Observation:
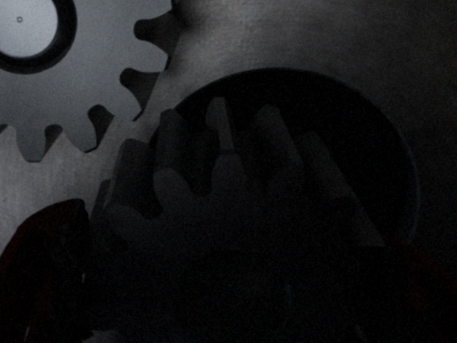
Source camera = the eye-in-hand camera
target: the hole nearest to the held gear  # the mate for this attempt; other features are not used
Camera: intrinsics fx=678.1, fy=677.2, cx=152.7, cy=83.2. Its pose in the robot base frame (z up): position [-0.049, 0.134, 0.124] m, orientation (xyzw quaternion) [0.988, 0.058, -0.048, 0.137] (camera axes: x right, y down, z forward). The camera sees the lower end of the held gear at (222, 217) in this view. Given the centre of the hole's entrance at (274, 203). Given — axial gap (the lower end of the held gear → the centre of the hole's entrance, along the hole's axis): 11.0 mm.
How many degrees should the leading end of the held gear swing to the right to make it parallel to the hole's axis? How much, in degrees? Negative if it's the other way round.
3.7
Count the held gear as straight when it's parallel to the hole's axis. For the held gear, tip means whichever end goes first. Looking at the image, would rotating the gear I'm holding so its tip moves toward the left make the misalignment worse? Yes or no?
Yes
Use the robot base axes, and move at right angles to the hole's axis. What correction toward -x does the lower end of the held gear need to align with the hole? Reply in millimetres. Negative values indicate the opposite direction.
-9.6
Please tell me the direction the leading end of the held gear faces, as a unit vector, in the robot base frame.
[-0.06, -0.02, -1.00]
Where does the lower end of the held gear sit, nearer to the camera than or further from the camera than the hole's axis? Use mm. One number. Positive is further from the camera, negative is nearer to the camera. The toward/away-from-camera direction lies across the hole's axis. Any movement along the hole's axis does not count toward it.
-2.9
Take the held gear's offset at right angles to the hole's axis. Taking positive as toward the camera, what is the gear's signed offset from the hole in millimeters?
+2.9 mm
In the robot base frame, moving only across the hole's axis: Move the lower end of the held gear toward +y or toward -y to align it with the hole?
-y
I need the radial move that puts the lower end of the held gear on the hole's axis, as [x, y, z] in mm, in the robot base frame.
[9.6, -1.1, 0.0]
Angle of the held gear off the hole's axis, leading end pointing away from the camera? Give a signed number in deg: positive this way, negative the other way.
0.6
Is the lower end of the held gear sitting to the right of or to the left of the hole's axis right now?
left
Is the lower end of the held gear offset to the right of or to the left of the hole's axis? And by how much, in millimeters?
9.2 mm left
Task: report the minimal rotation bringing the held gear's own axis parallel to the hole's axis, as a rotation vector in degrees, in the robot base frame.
[1, -4, 0]
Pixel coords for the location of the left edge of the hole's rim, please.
(137, 207)
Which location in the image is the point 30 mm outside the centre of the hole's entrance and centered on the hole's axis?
(287, 295)
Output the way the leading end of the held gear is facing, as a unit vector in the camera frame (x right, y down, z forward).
[0.05, -0.25, 0.97]
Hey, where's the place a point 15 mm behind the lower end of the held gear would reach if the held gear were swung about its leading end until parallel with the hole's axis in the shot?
(220, 263)
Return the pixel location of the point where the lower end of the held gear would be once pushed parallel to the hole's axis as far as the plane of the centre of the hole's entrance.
(223, 190)
